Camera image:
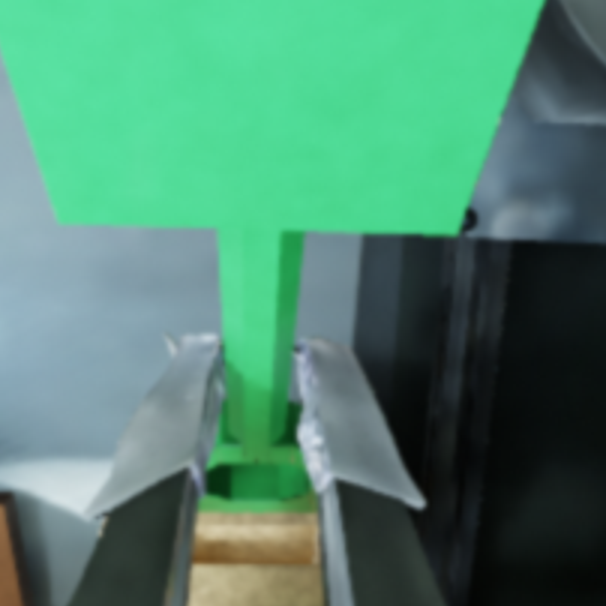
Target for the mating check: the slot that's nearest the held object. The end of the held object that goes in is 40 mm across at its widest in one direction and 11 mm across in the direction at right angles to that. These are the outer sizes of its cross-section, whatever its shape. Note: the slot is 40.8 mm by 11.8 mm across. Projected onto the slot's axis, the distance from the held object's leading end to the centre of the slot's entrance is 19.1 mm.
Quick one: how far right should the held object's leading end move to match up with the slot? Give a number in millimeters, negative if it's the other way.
-3

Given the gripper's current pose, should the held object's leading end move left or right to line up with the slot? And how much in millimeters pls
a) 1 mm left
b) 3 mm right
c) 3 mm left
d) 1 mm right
c

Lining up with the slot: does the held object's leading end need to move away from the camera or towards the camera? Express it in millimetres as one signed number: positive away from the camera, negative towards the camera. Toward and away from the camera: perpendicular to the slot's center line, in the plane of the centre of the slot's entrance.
-5

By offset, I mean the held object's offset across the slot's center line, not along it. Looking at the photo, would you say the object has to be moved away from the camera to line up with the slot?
No

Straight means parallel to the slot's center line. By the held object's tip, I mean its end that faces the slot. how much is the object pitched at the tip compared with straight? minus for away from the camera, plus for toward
-11°

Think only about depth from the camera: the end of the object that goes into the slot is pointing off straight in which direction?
Away from the camera

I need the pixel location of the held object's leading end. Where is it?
[255, 492]

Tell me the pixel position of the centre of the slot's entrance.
[245, 544]

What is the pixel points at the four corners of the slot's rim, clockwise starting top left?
[174, 526], [317, 525], [319, 563], [170, 564]

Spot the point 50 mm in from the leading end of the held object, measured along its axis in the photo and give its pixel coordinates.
[257, 407]

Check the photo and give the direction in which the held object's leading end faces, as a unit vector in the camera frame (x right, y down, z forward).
[-0.07, 0.51, 0.86]

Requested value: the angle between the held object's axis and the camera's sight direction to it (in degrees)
20°

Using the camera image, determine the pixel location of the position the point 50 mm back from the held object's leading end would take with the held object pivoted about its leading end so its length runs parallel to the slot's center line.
[256, 369]

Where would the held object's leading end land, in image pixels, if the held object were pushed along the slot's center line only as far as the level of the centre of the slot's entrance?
[255, 528]

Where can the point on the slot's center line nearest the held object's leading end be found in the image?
[245, 509]
